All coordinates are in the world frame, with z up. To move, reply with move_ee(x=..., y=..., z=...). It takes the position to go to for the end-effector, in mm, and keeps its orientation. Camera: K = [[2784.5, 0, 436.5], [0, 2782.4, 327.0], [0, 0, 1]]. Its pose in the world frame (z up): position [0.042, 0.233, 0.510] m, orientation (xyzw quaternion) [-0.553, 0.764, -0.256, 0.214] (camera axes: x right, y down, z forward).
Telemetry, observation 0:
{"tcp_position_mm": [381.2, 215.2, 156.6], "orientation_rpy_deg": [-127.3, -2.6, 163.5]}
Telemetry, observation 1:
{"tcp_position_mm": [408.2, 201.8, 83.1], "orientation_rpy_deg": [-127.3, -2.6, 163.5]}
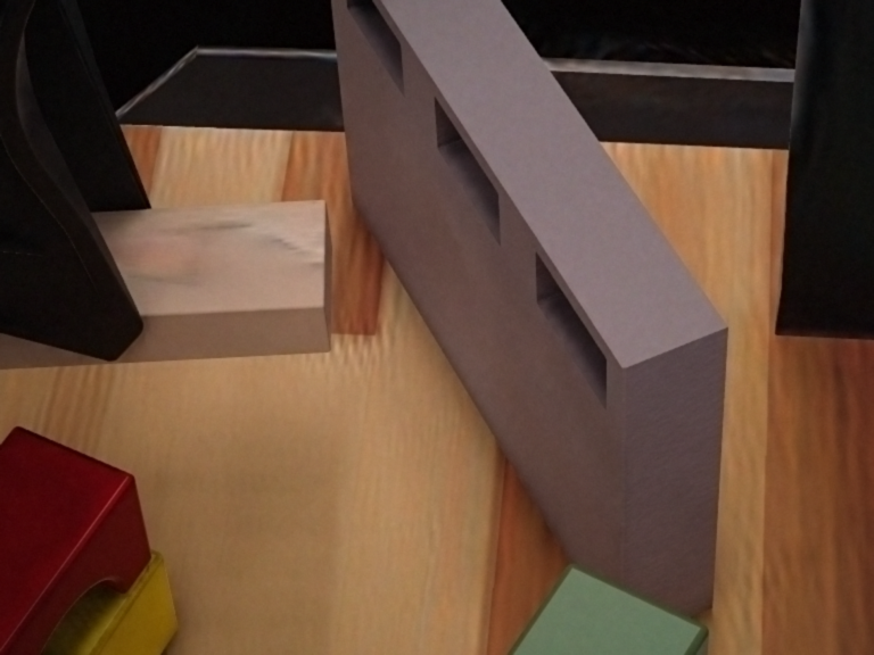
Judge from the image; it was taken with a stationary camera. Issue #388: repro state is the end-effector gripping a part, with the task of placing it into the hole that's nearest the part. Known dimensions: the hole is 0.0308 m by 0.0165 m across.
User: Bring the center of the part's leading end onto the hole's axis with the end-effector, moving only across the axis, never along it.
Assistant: move_ee(x=420.5, y=203.4, z=83.6)
